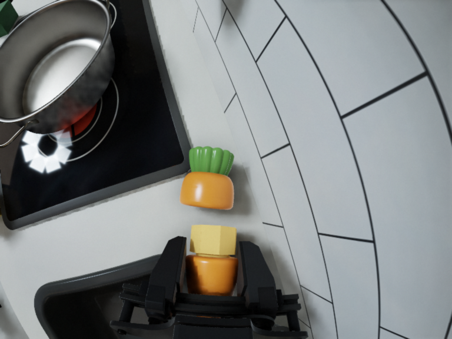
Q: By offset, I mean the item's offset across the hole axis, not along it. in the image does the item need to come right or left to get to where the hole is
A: left

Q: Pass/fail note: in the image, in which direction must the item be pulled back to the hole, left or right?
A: Left

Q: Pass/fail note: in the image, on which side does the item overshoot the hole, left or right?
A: Right

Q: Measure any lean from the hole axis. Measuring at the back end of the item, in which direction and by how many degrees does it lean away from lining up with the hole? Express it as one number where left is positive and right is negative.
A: -2°

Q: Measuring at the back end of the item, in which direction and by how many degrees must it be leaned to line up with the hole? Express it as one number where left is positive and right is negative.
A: +2°

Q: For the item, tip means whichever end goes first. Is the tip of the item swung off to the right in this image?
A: No.

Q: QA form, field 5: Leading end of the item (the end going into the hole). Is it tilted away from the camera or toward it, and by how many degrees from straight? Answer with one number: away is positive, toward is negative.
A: 12°

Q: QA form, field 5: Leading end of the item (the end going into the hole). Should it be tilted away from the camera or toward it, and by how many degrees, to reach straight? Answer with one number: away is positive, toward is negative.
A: -12°

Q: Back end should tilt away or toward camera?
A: away
